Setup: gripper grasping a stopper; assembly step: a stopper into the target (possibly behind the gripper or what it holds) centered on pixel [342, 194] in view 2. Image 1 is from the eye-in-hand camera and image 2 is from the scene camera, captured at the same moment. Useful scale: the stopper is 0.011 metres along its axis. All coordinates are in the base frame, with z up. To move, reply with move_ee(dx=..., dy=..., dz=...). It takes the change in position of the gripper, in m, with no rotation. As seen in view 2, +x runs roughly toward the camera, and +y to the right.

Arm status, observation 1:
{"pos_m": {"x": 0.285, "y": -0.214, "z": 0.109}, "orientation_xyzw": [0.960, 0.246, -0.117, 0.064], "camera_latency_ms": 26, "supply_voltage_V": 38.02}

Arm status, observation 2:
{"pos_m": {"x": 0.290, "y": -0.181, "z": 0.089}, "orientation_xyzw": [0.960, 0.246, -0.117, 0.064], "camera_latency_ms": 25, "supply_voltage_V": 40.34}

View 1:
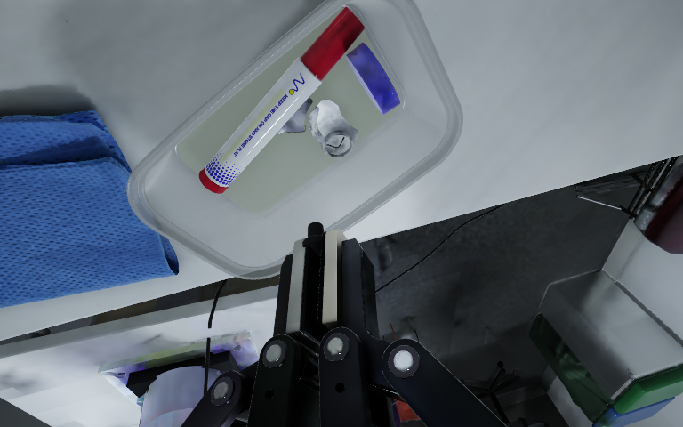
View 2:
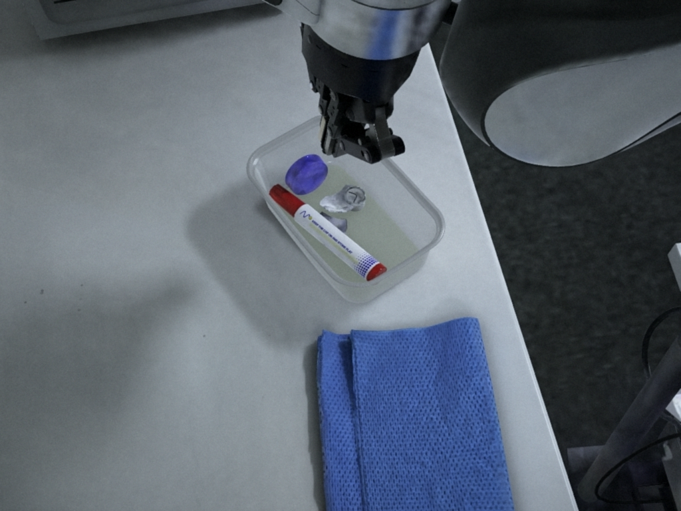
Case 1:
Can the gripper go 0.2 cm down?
move_ee(dx=0.000, dy=0.000, dz=-0.002)
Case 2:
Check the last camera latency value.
25 ms
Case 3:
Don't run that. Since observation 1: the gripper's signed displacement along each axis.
{"x": 0.005, "y": 0.033, "z": -0.020}
